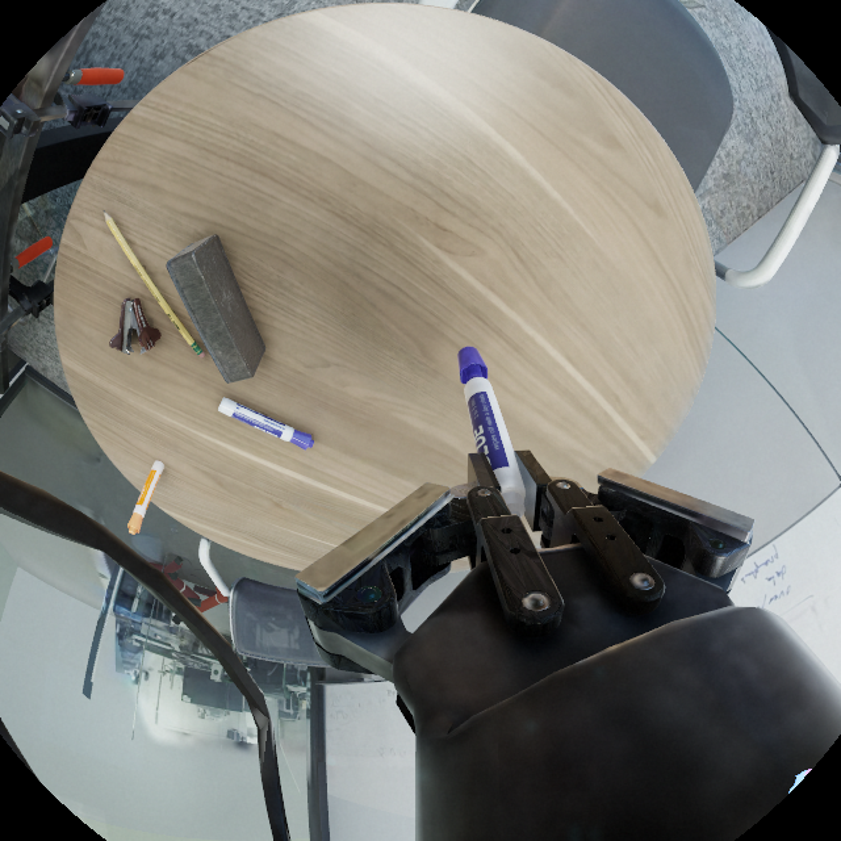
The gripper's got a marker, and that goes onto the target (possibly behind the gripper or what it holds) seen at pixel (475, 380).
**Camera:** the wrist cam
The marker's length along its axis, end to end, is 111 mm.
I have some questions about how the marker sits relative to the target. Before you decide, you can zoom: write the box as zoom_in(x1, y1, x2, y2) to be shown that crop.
zoom_in(400, 320, 540, 460)
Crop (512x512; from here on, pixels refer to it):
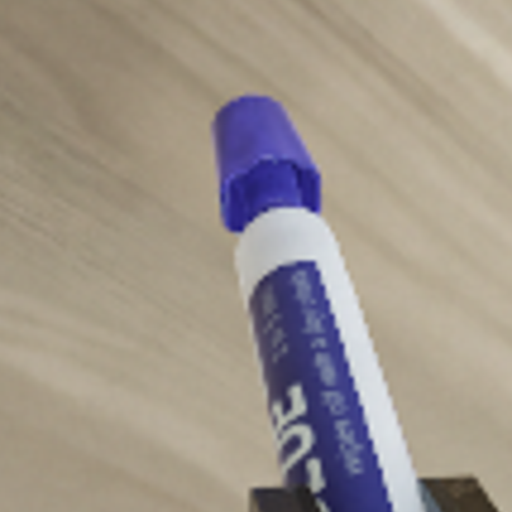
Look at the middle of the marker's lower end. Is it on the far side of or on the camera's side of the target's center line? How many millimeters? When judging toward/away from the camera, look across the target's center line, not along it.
0 mm
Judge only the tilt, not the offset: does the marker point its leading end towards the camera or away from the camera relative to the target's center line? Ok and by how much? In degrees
away, 9.4°
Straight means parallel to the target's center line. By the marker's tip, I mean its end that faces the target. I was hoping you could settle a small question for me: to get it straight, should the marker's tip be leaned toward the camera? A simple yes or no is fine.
Yes
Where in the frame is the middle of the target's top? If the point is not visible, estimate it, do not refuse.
(277, 220)
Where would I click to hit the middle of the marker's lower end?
(285, 251)
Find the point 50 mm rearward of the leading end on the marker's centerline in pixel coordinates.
(336, 436)
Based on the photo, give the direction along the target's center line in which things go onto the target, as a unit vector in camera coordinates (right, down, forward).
[-0.07, -0.70, 0.71]
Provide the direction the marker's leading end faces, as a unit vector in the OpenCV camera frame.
[-0.01, -0.58, 0.81]
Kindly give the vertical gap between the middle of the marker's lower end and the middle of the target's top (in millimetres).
8 mm
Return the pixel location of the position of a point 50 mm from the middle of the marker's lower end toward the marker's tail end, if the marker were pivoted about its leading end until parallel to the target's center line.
(346, 476)
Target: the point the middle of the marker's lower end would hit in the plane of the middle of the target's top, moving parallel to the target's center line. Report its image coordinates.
(276, 222)
